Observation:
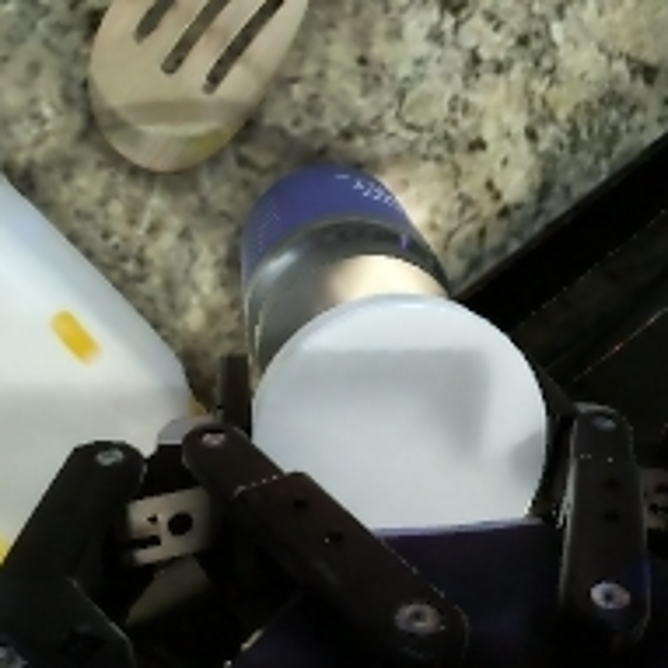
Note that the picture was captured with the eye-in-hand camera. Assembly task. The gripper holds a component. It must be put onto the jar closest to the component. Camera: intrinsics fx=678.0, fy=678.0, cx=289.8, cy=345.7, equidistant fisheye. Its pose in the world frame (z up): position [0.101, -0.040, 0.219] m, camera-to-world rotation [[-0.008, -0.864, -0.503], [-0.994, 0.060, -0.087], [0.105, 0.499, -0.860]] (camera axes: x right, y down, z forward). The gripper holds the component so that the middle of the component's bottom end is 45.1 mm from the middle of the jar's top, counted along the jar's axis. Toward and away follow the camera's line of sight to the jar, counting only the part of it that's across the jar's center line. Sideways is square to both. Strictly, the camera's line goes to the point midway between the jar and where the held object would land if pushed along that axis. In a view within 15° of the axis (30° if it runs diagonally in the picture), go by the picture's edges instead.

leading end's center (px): [395, 441]
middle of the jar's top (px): [361, 352]
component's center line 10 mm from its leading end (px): [405, 457]
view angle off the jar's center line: 33 deg
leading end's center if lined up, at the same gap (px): [400, 454]
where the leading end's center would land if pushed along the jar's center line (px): [356, 340]
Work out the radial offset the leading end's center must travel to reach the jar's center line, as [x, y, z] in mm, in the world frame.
[-3.7, -1.6, 0.0]
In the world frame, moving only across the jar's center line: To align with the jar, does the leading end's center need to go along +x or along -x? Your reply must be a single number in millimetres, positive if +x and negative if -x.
-3.7
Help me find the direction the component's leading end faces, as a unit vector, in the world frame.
[-0.34, -0.03, -0.94]
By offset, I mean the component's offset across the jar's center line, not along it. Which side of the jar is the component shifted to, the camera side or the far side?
The camera side, 4.0 mm.
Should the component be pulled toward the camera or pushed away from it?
pushed
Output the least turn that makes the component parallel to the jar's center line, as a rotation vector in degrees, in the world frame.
[2, -20, 0]
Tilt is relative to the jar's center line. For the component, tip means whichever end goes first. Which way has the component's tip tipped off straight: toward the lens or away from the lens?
Away from the lens, by 19°.
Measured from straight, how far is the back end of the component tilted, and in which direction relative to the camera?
19°, toward the camera
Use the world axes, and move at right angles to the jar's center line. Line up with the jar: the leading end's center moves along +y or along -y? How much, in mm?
1.6 mm -y
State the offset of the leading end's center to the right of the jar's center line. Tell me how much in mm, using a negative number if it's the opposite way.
-0.2
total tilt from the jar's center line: 20 deg
